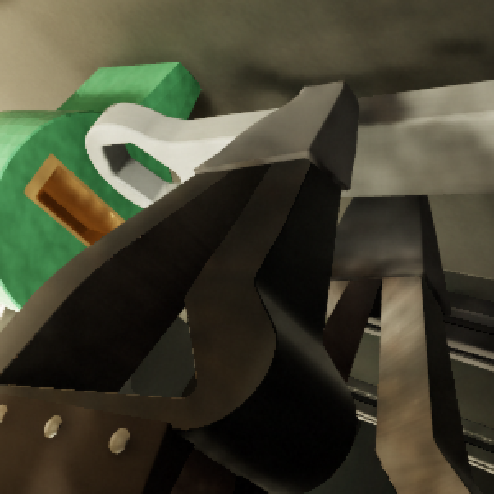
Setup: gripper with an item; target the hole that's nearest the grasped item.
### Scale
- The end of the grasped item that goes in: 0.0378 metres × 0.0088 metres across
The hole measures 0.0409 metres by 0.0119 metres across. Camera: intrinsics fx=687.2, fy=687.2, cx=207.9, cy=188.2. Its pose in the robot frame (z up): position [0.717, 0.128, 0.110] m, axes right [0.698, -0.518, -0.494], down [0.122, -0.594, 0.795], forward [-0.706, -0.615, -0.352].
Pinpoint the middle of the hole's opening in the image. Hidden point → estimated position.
x=92, y=221
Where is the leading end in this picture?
x=111, y=168
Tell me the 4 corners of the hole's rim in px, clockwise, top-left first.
x=58, y=164, x=143, y=242, x=124, y=272, x=34, y=197
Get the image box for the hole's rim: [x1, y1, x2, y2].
[34, 164, 143, 272]
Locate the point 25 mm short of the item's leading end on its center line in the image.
x=166, y=164
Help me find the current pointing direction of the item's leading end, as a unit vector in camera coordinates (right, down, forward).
[-0.69, 0.02, 0.73]
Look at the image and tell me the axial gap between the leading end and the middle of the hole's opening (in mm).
10.8
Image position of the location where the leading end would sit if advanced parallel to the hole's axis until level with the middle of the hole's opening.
x=91, y=166
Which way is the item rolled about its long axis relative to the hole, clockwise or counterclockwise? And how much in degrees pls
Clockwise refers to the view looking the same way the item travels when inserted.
5 degrees clockwise
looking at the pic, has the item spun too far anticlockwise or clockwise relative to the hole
clockwise
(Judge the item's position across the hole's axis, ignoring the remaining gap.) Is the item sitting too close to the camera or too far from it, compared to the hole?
Too close
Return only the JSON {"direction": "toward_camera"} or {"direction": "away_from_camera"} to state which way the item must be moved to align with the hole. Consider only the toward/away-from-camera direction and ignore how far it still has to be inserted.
{"direction": "away_from_camera"}
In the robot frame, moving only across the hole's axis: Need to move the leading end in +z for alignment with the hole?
Yes
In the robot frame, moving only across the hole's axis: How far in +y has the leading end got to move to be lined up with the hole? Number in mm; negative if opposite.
-11.3
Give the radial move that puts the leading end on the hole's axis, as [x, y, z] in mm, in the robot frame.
[0.6, -11.3, 12.7]
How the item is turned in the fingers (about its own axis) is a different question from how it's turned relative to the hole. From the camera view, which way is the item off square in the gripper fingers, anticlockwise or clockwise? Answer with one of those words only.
clockwise
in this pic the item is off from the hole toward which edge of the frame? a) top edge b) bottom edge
a
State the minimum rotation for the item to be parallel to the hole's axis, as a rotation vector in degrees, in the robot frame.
[0, -6, -3]
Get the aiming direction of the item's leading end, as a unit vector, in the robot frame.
[-0.99, -0.10, 0.10]
